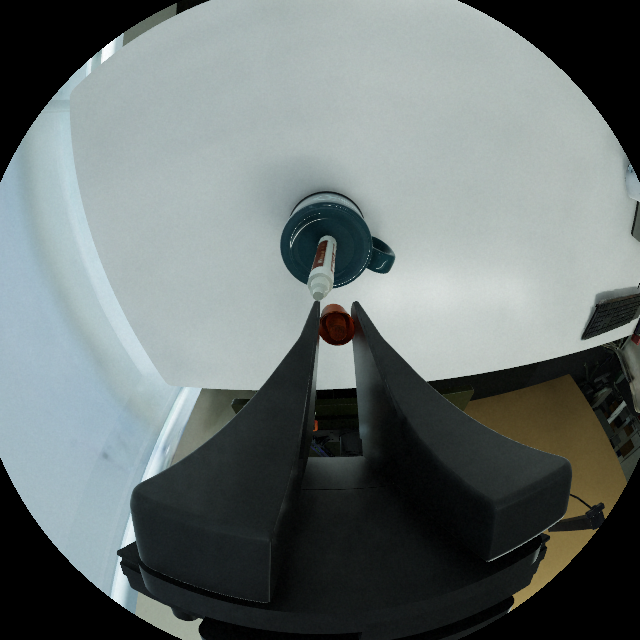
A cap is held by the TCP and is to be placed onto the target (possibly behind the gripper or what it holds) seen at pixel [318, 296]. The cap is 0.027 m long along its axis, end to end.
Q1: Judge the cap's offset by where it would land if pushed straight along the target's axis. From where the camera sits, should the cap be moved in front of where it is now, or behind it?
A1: in front

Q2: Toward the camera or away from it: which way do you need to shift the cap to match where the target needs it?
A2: Toward

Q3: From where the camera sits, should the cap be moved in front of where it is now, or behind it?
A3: in front

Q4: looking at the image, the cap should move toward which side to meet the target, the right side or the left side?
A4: the left side

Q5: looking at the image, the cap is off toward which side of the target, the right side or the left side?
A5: the right side

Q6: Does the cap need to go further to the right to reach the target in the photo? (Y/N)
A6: N

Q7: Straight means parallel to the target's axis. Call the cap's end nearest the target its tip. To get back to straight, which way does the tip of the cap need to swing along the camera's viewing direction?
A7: Toward the camera

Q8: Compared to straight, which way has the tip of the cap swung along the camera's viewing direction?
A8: Away from the camera

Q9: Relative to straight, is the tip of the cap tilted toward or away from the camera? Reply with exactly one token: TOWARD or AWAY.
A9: AWAY
